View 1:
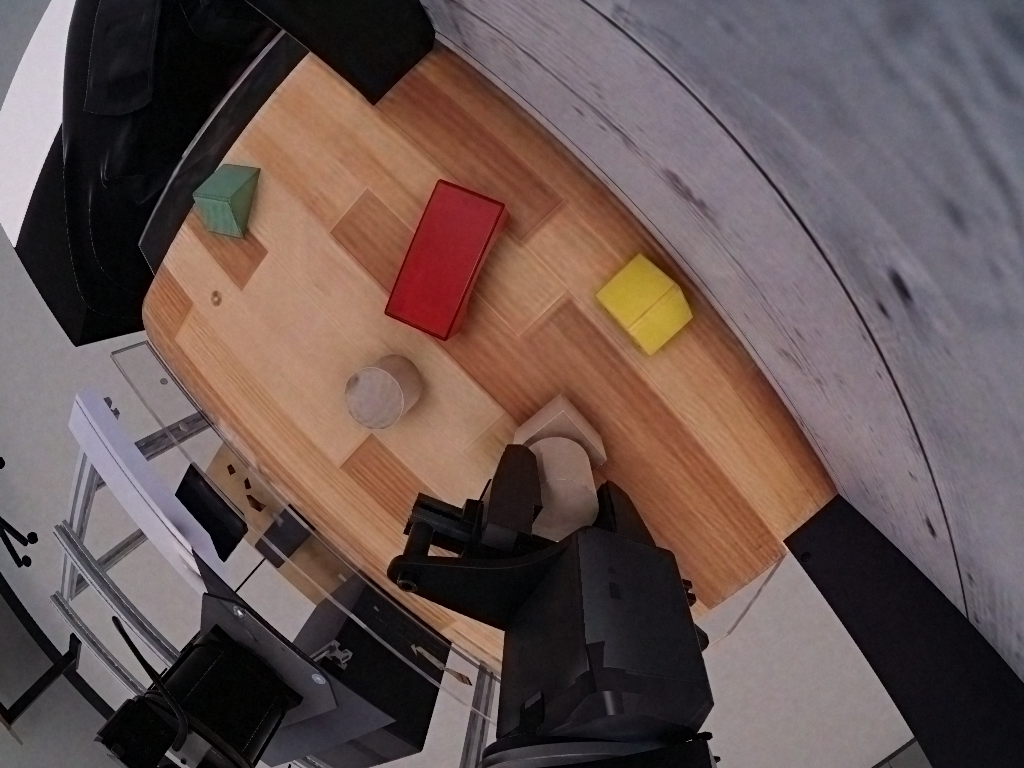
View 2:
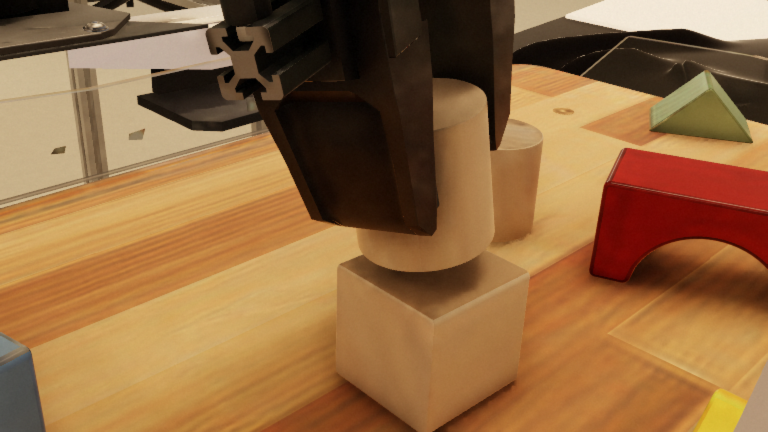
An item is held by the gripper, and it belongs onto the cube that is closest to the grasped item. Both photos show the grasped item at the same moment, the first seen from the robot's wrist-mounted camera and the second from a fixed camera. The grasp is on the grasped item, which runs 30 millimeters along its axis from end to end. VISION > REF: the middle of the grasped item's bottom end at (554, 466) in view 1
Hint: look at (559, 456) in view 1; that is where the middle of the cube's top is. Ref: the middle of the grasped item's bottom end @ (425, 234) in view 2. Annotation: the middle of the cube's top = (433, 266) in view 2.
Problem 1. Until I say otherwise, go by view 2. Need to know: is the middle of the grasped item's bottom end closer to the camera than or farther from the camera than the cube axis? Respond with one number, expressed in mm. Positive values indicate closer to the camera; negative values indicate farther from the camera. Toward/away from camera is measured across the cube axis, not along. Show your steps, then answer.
View 2: leading end at (425, 234), cube at (433, 266)
View 1: leading end at (554, 466), cube at (559, 456)
Let g be the gap along the axis, d the offset away from view 2's camera, and s the offset to the right in view 2
s ≈ -2.0 mm
In view 2 it looks 6.6 mm out along the axis: 0.87 g + 0.49 d = 6.6
In view 1 it looks -2.1 mm across the axis (right is positive): -0.99 d + 0.16 s = -2.1
Solving: g = 6.6 mm, d = 1.8 mm
Final answer: -1.8
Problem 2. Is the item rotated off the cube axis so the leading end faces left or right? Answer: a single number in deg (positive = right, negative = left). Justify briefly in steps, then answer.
Leading end at (425, 234)
10 mm back along its center line: (421, 193)
If it were straight, that would be at (428, 191)
The difference has a component of 6.9 px left
At about 4.86 px/mm, that's 6.9 / 4.86 = 1.4 mm
Its tail end leans asin(1.4 / 10) = 8° that way, so its leading end points right
Final answer: 8
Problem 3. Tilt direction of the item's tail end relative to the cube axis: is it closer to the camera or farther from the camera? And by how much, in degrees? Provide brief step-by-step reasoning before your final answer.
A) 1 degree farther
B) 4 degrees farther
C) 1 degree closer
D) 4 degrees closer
Leading end at (425, 234)
10 mm back along its center line: (421, 193)
If it were straight, that would be at (428, 191)
The difference has a component of 1.4 px closer to the camera
At about 2.0 px/mm, that's 1.4 / 2.0 = 0.7 mm
Its tail end leans asin(0.7 / 10) = 4° that way, so its leading end points farther from the camera
Final answer: D
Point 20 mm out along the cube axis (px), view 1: (560, 477)
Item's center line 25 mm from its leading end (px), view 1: (558, 503)
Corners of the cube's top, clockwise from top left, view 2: (334, 262), (433, 222), (532, 270), (433, 321)
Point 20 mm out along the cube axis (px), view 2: (439, 180)
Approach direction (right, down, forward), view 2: [-0.03, 0.90, 0.44]
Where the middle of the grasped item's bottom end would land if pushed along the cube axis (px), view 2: (424, 261)
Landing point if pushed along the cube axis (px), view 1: (554, 460)
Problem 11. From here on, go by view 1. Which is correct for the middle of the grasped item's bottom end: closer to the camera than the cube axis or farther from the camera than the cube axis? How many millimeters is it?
Farther, 1.8 mm
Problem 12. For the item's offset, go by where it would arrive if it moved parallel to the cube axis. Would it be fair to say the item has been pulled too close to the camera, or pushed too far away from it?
pushed
